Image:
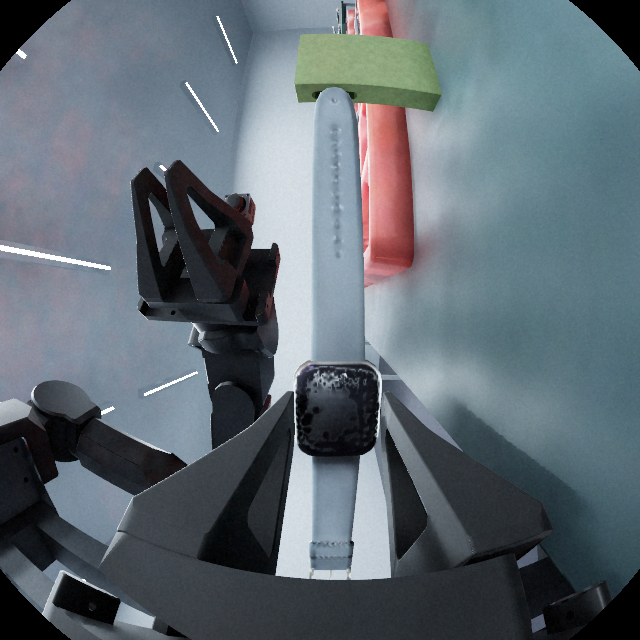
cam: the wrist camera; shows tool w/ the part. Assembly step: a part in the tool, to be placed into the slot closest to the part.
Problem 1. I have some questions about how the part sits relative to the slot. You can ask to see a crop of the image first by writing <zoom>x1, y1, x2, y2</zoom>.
<zoom>230, 50, 400, 220</zoom>
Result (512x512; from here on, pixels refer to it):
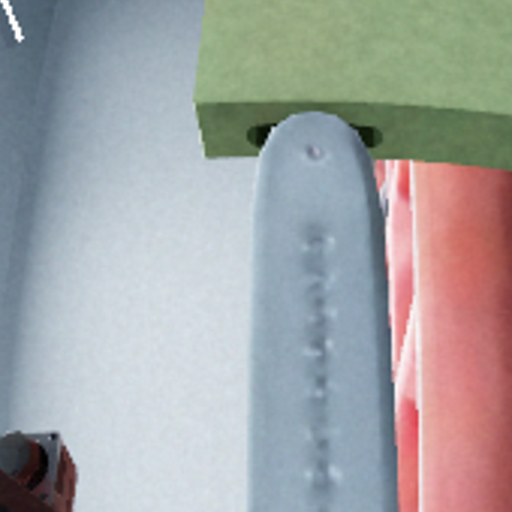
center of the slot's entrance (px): (314, 135)
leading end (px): (314, 115)
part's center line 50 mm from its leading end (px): (319, 352)
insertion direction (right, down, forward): [0.03, -1.00, -0.04]
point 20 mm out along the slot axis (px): (313, 213)
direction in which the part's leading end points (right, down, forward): [0.00, -1.00, -0.03]
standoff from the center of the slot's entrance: 5.7 mm
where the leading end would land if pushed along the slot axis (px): (314, 94)
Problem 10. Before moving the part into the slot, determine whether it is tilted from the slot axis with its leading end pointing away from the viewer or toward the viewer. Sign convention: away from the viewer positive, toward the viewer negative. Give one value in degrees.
1
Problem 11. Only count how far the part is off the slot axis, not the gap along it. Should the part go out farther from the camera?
Yes
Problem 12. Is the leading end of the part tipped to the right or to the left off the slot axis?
left
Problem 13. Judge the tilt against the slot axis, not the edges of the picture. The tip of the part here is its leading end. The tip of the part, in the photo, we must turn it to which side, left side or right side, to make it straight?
right
